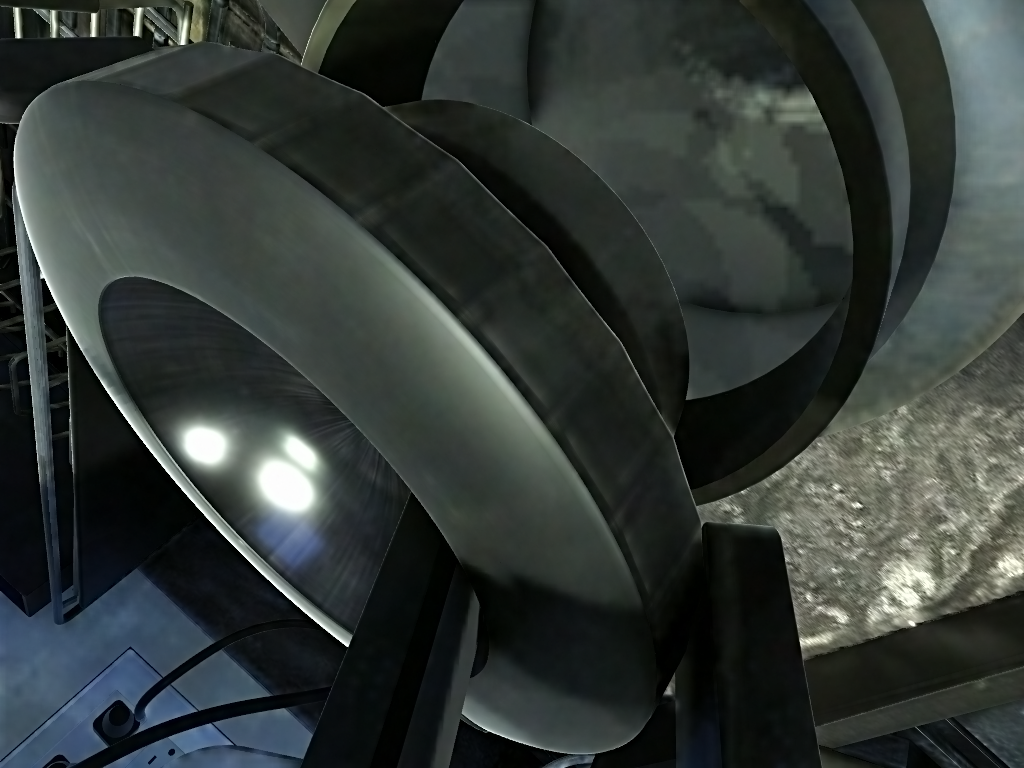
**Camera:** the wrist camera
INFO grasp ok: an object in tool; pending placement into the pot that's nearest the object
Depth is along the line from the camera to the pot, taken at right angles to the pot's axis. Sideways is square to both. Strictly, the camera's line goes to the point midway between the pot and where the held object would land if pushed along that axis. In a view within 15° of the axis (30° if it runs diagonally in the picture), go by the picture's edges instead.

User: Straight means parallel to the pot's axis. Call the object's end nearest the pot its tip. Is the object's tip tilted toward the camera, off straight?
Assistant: Yes.
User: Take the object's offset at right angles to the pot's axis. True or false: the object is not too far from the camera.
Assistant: False
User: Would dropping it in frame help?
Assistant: No
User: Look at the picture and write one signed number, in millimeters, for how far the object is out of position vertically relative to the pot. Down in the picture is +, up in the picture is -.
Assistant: +2 mm
